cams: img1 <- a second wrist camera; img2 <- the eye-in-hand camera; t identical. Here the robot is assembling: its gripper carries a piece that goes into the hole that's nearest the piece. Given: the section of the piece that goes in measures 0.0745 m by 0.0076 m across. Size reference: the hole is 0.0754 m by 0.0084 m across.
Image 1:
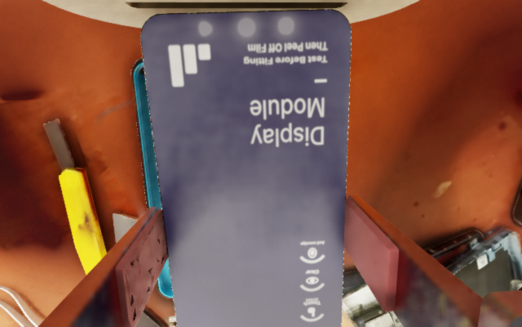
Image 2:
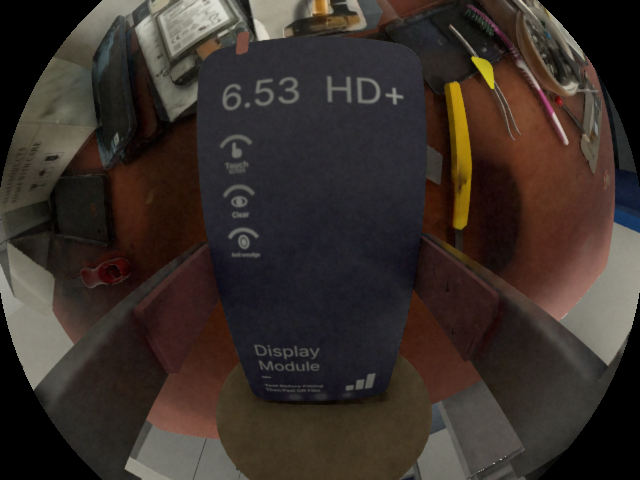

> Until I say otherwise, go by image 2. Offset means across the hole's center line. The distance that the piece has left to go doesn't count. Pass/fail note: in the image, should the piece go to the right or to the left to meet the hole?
To the right
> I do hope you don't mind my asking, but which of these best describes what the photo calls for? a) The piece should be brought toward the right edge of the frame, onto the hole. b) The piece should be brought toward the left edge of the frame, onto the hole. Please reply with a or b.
a
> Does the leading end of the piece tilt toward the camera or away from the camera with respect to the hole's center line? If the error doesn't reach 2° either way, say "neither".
neither
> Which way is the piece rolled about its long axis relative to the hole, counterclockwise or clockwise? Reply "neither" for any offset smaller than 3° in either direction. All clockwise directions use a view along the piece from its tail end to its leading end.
neither
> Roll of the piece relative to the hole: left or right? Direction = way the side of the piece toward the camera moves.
Right
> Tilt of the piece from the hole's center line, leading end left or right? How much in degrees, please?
Right, 1°
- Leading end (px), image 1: (246, 13)
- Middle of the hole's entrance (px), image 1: (239, 5)
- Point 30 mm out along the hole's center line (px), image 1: (242, 93)
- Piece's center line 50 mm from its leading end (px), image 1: (252, 151)
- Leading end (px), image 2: (320, 396)
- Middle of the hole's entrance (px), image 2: (324, 399)
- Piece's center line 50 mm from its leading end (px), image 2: (317, 336)
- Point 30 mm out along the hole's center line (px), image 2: (324, 369)
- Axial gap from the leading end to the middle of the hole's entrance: 2.2 mm
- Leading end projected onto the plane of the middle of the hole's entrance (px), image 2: (320, 398)
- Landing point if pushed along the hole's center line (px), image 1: (246, 6)
